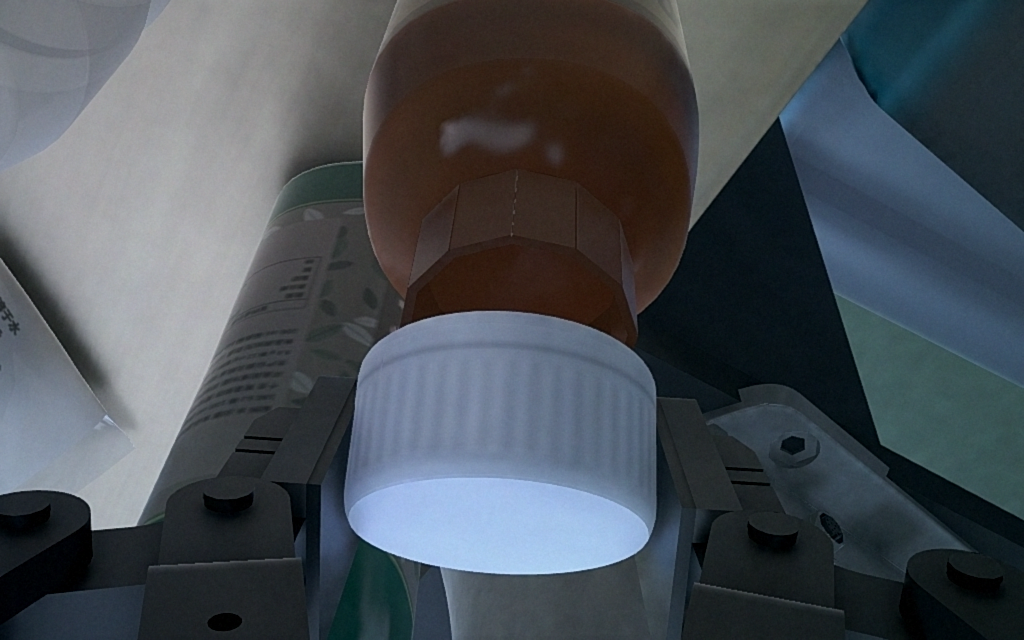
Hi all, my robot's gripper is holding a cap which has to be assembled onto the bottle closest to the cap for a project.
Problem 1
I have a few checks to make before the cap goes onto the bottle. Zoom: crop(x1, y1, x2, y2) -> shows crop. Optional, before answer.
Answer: crop(210, 100, 740, 630)
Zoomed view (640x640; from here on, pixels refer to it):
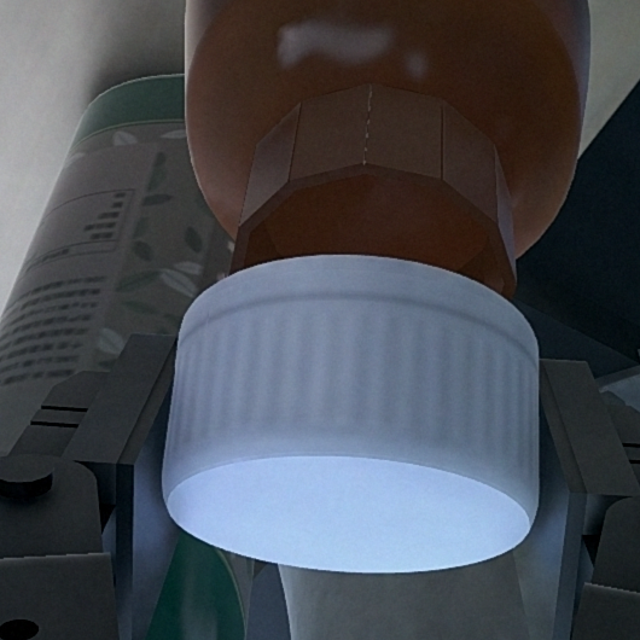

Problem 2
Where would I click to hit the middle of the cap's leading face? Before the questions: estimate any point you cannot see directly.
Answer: (359, 336)

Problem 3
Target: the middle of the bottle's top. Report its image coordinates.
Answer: (370, 285)

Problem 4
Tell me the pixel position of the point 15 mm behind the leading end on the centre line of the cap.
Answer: (351, 466)

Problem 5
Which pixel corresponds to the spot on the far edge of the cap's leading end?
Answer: (353, 405)

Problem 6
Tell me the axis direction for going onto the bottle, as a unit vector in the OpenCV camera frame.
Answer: [0.05, -0.60, 0.80]

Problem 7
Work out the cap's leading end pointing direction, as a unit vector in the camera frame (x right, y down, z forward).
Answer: [0.05, -0.88, 0.48]

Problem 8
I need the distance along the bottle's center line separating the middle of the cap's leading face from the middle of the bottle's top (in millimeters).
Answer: 9.4

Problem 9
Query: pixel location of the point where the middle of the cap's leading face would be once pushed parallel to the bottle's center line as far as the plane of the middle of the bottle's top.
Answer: (363, 283)

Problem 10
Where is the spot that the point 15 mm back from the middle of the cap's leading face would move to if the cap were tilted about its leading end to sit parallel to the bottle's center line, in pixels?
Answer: (351, 432)

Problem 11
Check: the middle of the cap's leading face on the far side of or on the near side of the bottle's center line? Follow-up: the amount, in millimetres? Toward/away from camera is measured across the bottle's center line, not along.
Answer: 0.2 mm to the near side

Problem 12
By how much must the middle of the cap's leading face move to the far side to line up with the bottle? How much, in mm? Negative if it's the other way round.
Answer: 0.2

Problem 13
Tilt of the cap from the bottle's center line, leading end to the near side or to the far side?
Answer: near side

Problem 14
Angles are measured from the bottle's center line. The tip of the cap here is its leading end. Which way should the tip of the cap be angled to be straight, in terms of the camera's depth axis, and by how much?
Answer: Away from the camera, 24°

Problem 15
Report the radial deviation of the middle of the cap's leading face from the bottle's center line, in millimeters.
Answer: 0.8
